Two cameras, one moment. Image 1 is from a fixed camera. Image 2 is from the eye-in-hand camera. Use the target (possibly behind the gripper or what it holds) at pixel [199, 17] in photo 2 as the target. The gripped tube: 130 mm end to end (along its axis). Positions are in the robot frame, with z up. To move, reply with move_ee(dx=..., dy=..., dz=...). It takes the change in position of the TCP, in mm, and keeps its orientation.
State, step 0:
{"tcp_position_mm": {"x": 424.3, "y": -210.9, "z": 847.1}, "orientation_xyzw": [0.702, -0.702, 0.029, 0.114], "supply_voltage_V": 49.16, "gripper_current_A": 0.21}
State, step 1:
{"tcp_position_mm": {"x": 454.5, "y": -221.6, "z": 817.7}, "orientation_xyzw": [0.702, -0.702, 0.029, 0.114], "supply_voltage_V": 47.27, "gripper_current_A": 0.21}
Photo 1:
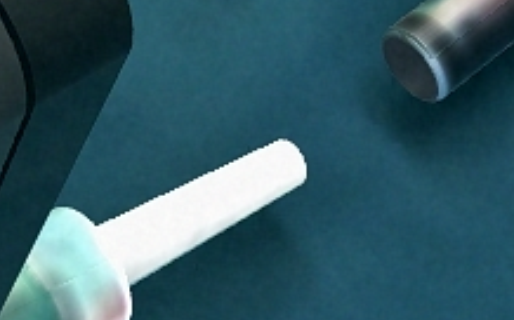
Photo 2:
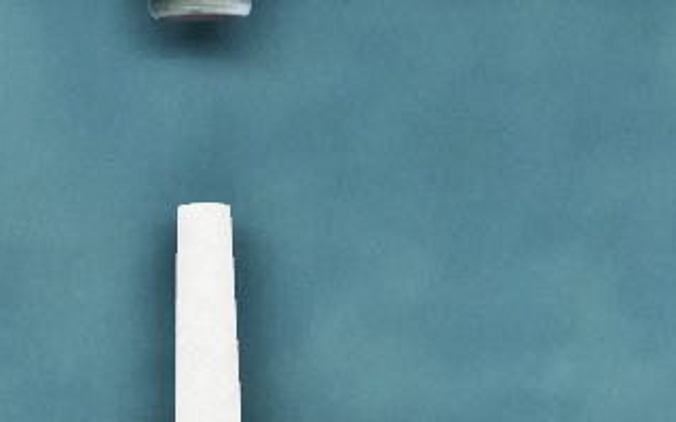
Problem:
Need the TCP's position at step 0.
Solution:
{"x": 424.3, "y": -210.9, "z": 847.1}
